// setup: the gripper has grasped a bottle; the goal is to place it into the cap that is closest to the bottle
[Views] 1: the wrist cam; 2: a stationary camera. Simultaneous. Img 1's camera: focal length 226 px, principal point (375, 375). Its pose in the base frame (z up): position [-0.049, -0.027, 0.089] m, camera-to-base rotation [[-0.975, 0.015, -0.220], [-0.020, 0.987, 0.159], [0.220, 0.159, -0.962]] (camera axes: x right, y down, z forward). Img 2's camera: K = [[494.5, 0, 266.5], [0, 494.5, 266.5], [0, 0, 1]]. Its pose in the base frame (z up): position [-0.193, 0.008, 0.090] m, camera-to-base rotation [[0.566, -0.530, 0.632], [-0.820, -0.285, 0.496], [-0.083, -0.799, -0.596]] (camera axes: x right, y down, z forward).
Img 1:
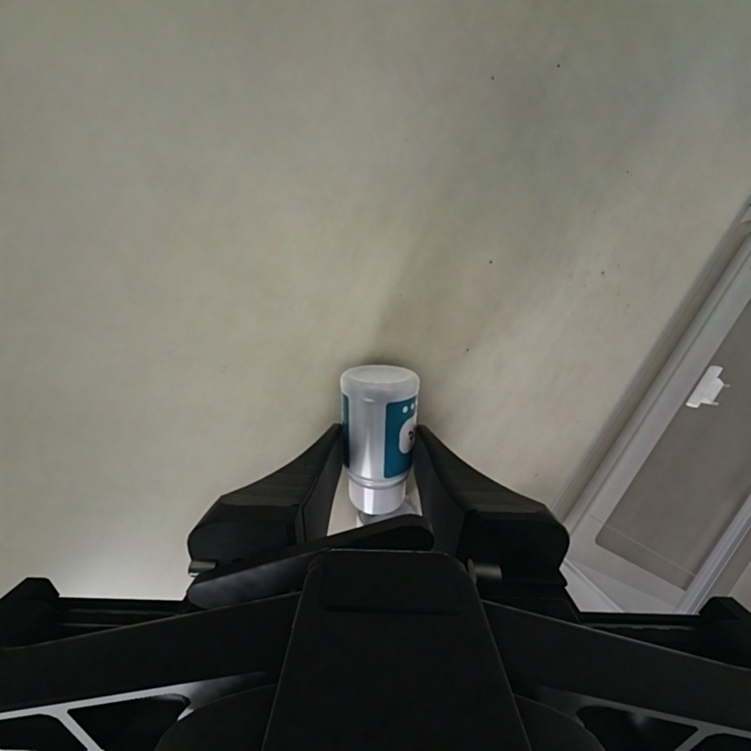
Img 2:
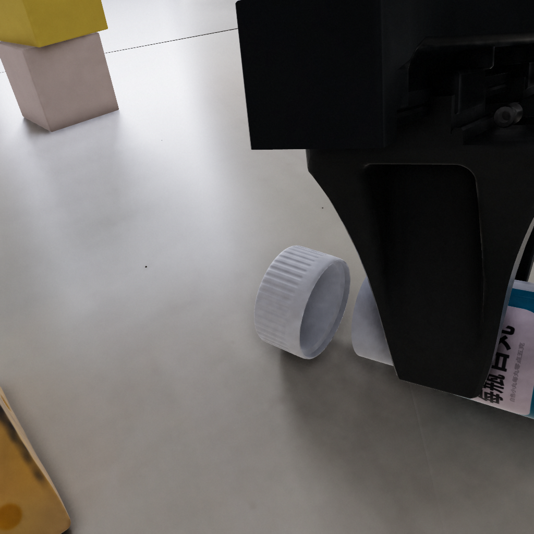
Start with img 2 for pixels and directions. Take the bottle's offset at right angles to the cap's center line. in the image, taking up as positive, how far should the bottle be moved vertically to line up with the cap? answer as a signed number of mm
-5 mm
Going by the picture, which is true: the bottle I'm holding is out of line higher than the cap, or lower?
higher
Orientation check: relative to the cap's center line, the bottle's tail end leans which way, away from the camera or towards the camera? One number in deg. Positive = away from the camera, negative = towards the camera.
-4
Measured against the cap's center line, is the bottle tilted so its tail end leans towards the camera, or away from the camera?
Towards
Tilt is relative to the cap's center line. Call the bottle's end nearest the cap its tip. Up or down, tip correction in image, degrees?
Up 6°
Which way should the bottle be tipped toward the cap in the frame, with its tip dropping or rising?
rising
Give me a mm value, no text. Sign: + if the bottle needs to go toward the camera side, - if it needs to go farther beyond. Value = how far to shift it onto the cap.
5
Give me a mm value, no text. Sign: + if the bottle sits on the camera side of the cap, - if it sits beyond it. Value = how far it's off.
-5
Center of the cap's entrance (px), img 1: (388, 510)
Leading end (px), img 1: (377, 490)
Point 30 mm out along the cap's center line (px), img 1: (389, 461)
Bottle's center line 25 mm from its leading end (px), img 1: (377, 451)
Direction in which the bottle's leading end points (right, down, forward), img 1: [-0.02, 0.96, 0.27]
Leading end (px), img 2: (371, 310)
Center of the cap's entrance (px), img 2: (326, 309)
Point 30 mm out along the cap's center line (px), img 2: (412, 341)
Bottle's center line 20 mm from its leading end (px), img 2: (432, 325)
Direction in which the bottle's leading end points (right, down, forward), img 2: [-0.82, -0.18, 0.54]
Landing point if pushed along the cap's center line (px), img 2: (336, 298)
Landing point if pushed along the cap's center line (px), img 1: (376, 511)
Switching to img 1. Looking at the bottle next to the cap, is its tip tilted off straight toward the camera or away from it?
Its tip is tilted off away from the camera.
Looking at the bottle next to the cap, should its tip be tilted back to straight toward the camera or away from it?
Its tip should be tilted back toward the camera.
